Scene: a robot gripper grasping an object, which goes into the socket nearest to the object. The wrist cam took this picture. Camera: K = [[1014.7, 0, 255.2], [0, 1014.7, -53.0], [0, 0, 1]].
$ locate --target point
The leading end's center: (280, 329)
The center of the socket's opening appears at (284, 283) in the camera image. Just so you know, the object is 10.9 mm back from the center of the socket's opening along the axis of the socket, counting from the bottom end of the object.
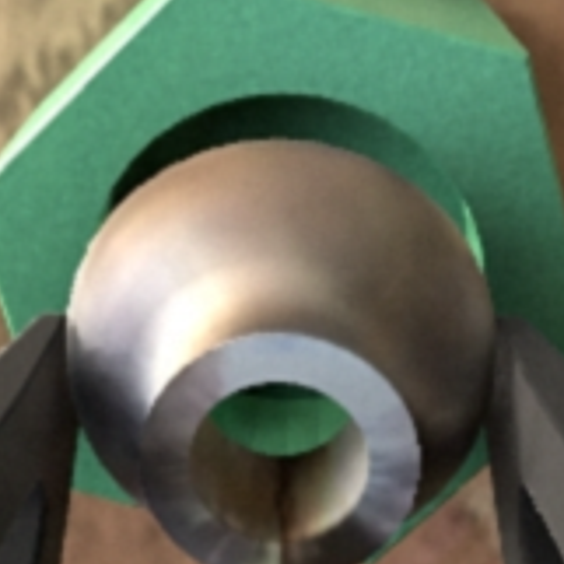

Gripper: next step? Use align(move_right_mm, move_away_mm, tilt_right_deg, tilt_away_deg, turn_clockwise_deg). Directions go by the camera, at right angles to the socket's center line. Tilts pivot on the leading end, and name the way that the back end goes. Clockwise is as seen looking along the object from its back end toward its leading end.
align(0.3, 0.6, -1, -1, 0)
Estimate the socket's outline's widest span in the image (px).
396
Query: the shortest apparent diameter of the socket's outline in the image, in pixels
367
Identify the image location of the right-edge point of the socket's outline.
(484, 293)
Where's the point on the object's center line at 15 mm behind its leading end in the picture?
(279, 422)
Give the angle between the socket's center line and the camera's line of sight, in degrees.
27
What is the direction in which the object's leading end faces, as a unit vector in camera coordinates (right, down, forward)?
[0.03, -0.17, 0.98]
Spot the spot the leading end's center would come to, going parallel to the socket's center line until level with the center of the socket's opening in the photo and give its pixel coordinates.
(281, 278)
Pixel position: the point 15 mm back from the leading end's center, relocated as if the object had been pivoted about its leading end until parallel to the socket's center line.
(276, 420)
